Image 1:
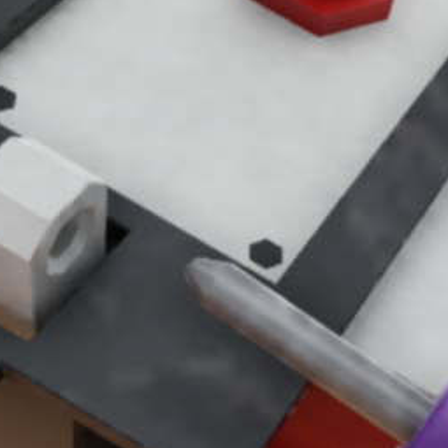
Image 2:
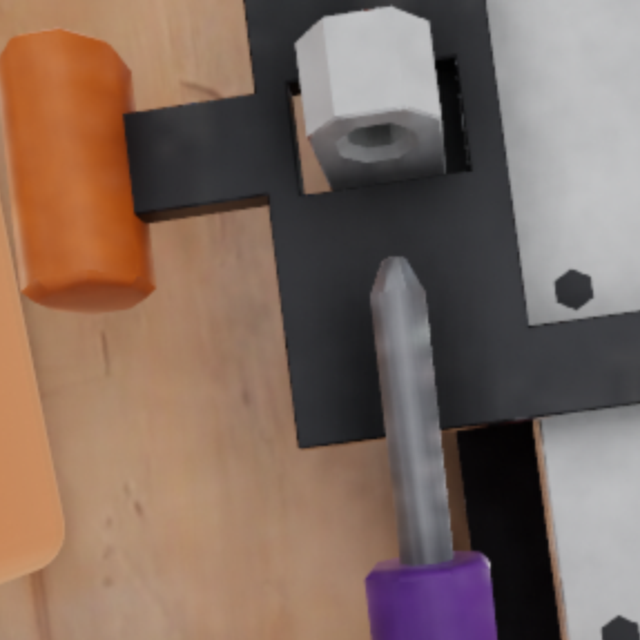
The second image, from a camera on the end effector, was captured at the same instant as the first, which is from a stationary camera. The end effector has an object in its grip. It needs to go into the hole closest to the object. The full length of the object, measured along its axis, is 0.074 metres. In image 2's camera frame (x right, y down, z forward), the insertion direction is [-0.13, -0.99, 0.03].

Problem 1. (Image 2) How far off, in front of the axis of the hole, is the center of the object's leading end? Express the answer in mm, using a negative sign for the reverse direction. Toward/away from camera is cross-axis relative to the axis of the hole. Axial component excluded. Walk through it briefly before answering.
Image 2: leading end at (393, 258), hole at (378, 143)
Image 1: leading end at (189, 265), hole at (71, 240)
Let g be the gap along the axis, d the offset away from image 2's camera, and s the offset to the right in image 2
s ≈ 0.1 mm
In image 2 it looks 12.1 mm out along the axis: 0.92 g + 0.4 d = 12.1
In image 1 it looks -4.7 mm across the axis (down is positive): 0.56 d - 0.83 s = -4.7
Solving: g = 16.7 mm, d = -8.2 mm
=> 8.2
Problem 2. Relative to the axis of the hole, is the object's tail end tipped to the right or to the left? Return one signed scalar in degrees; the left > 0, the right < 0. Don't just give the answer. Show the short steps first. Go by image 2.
Leading end at (393, 258)
30 mm back along its center line: (423, 523)
If it were straight, that would be at (428, 524)
The difference has a component of 4.8 px to the left
At about 8.9 px/mm, that's 4.8 / 8.9 = 0.5 mm
Its tail end leans asin(0.5 / 30) = 1° that way, so its leading end points to the right
=> 1
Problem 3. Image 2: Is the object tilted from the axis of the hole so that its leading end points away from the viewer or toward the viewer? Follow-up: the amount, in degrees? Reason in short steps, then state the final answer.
If it were straight, the object would be seen about 73° from end-on
It's seen about 79° from end-on
Its tail end leans 79 - 73 = 6° away from the viewer, so its leading end points toward the viewer
=> Toward, 6°
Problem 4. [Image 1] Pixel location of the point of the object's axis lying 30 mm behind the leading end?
(392, 404)
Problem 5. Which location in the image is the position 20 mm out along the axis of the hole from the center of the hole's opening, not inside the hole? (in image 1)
(202, 318)
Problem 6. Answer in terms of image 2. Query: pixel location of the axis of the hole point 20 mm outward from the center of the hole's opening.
(398, 304)
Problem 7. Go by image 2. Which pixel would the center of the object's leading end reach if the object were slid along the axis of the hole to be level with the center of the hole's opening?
(375, 111)
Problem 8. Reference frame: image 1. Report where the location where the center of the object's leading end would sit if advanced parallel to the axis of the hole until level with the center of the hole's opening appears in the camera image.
(74, 197)
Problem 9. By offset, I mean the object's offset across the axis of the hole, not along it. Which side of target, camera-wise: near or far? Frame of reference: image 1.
Near.
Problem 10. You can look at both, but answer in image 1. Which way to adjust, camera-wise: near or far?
Far.
